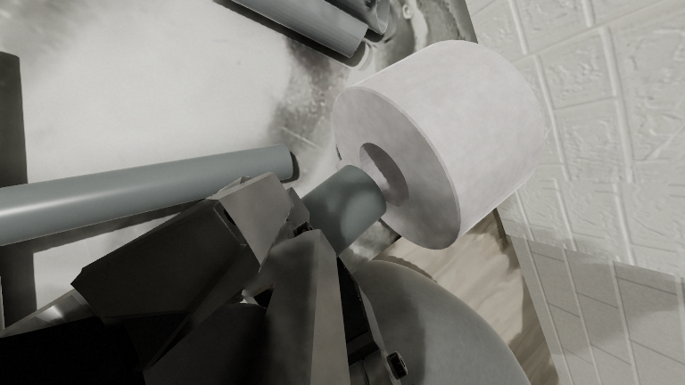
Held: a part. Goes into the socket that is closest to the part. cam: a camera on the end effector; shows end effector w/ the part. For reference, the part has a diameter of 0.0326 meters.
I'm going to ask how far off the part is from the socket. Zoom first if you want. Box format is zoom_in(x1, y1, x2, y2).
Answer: zoom_in(270, 120, 430, 280)
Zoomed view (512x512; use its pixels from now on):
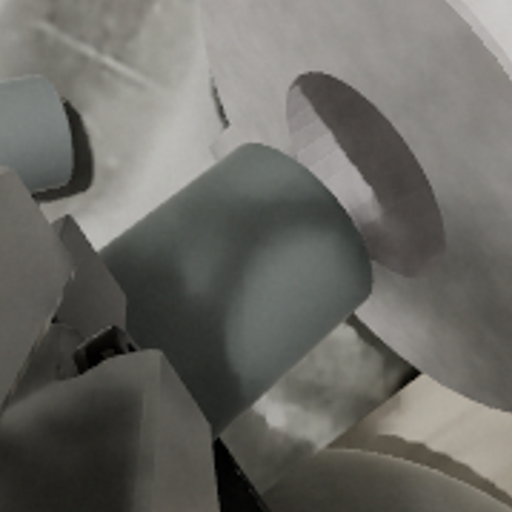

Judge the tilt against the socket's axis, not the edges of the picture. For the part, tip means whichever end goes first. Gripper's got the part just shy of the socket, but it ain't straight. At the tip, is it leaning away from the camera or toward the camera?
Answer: Away

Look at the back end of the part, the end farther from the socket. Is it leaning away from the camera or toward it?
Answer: Toward it

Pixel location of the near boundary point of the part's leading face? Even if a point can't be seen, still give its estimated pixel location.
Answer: [338, 197]

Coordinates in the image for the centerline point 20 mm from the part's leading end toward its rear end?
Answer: [208, 300]

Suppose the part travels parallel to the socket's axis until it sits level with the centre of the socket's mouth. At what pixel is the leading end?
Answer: [331, 203]

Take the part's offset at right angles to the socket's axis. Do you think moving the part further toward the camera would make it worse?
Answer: No

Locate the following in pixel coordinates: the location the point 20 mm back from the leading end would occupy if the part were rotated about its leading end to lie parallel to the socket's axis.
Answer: [198, 292]

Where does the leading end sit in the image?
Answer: [298, 225]

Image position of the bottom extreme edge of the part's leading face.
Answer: [360, 303]

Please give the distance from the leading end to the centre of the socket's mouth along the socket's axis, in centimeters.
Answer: 0.7

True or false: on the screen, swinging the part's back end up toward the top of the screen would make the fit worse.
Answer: False

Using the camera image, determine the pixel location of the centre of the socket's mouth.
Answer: [358, 178]

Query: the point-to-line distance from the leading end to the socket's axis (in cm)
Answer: 1.4
